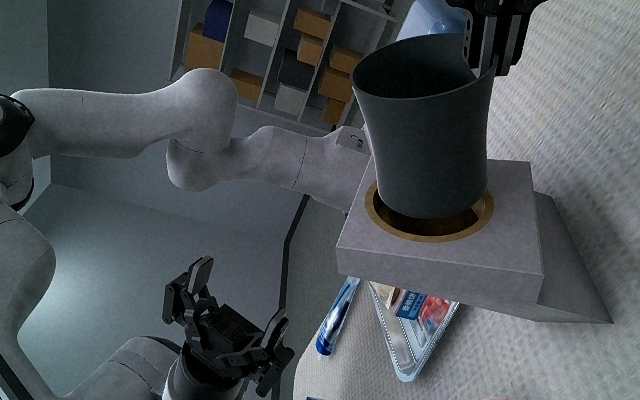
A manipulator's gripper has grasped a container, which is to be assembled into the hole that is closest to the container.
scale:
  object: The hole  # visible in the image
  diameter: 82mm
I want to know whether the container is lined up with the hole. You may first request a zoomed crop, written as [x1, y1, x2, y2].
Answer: [310, 0, 600, 290]
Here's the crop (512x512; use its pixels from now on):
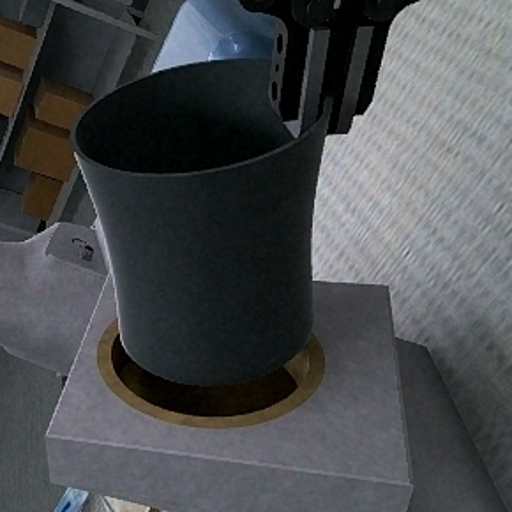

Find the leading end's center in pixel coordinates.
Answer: (214, 323)

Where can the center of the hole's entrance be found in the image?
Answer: (207, 352)

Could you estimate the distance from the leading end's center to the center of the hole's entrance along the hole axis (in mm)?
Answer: 8.1 mm

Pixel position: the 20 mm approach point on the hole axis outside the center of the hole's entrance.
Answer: (209, 314)

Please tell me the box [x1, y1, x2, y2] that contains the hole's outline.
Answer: [111, 299, 308, 417]

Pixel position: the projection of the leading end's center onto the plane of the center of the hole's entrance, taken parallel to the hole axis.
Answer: (213, 338)

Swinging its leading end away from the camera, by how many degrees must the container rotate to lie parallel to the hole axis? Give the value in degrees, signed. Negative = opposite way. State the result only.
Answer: -4

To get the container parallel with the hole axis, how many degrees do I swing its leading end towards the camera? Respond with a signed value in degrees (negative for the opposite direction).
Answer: 4

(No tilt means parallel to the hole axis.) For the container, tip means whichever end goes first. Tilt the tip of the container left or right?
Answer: Left

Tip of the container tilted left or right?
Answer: Right

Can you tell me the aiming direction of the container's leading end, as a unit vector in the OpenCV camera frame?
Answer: [0.23, 0.74, 0.63]

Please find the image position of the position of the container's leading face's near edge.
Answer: (211, 388)

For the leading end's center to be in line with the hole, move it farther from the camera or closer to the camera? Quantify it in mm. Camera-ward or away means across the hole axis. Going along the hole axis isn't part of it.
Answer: Closer, 10.3 mm

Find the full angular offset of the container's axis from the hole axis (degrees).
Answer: 8°
